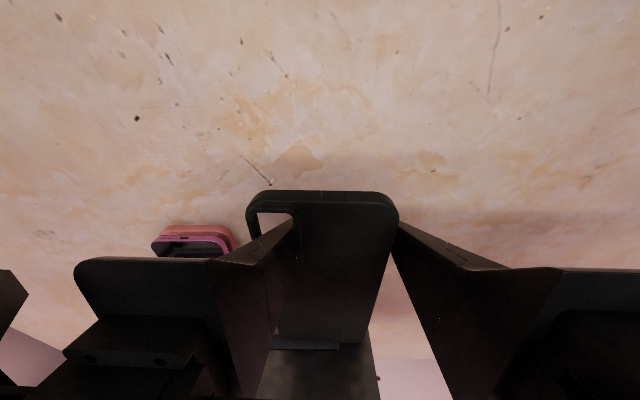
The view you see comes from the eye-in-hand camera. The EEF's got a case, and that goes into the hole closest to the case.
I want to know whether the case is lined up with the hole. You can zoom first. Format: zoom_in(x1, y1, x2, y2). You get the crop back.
zoom_in(240, 180, 460, 400)
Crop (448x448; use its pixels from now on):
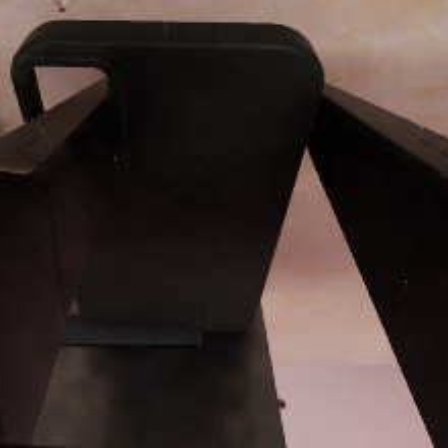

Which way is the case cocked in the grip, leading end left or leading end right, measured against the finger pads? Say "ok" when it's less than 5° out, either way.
ok

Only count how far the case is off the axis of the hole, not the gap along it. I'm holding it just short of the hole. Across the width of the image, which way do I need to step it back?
To the left.

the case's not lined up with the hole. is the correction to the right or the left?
to the left

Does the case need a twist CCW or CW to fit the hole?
It needs a 2° twist CCW.

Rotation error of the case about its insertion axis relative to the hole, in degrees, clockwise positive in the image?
+2

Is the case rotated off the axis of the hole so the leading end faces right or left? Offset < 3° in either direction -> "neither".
neither

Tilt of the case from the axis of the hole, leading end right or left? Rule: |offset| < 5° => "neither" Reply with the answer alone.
neither
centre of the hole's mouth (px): [114, 329]
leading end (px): [166, 316]
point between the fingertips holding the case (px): [202, 93]
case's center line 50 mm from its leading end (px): [166, 257]
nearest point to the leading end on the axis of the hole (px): [113, 325]
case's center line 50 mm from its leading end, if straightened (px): [162, 258]
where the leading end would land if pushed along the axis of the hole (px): [166, 320]
